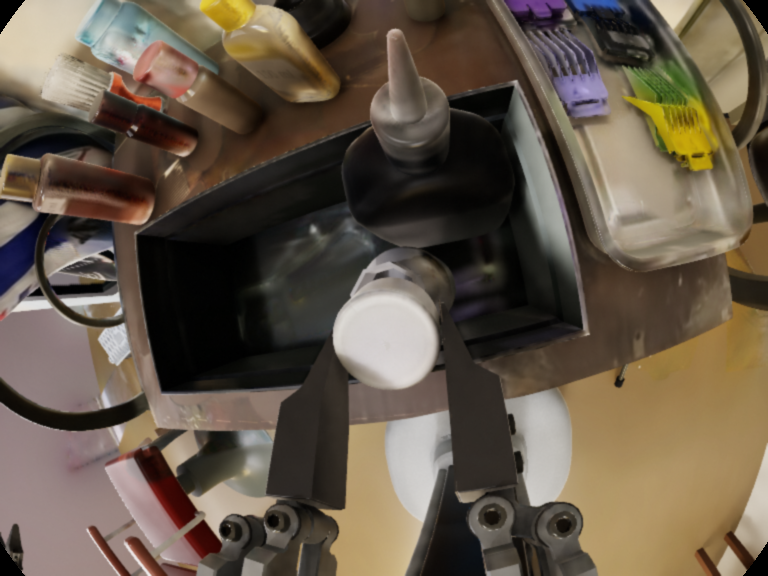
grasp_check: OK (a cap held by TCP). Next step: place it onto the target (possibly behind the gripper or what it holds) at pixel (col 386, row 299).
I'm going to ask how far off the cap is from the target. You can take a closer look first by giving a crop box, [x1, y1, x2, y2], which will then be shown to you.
[300, 240, 480, 420]
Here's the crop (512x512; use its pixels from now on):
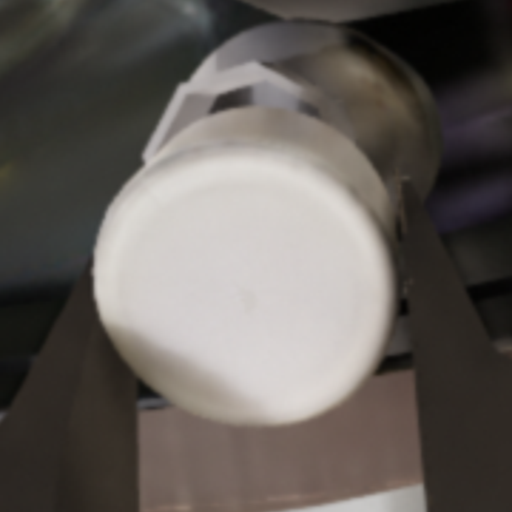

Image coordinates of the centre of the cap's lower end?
(265, 236)

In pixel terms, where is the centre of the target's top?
(245, 169)

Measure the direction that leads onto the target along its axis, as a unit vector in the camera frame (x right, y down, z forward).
[0.25, -0.04, 0.97]

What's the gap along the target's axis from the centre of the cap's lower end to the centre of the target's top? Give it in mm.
Can't tell exactly from nearly end-on: about 0 to 12 mm. A look from the side would settle it.

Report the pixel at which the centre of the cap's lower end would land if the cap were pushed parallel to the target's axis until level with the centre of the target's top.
(275, 229)

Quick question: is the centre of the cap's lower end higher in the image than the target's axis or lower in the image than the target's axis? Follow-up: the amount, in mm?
Lower, 7.5 mm

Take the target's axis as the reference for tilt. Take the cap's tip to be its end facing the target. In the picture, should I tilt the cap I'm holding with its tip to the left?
No

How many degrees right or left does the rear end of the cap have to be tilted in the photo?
7° left.

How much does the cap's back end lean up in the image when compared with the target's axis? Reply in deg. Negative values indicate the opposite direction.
-11

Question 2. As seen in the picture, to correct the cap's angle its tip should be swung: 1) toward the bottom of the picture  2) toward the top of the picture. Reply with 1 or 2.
1

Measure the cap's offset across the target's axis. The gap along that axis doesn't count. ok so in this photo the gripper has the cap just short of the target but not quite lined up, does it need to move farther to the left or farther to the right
farther to the left

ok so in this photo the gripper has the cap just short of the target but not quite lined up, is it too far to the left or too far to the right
too far to the right
